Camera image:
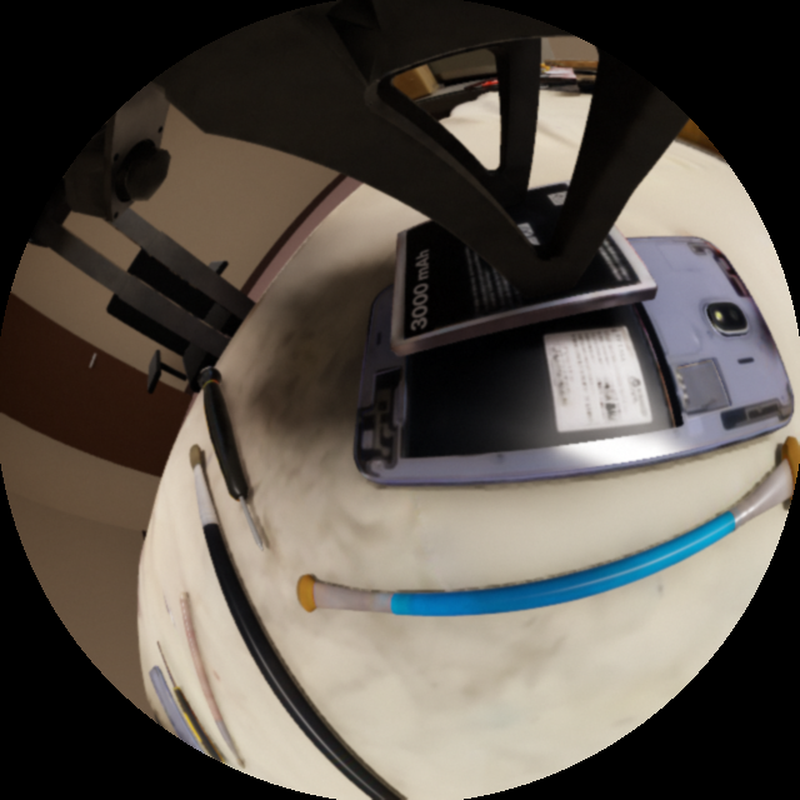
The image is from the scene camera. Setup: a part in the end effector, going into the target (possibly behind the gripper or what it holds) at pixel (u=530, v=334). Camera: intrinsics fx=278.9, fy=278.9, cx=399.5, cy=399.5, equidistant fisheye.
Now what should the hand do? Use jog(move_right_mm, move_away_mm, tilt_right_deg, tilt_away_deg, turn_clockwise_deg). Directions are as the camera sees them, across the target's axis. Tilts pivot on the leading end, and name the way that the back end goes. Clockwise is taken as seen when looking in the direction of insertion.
jog(3.4, -29.3, 4, 0, 2)
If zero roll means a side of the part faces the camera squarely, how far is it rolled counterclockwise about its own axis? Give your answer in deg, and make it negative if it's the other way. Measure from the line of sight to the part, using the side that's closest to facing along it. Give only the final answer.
1
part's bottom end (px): (504, 253)
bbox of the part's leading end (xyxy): [397, 188, 656, 358]
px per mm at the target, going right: 3.3
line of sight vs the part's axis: 51°
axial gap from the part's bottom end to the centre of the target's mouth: 7.0 mm
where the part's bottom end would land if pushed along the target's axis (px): (508, 267)
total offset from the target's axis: 29.5 mm
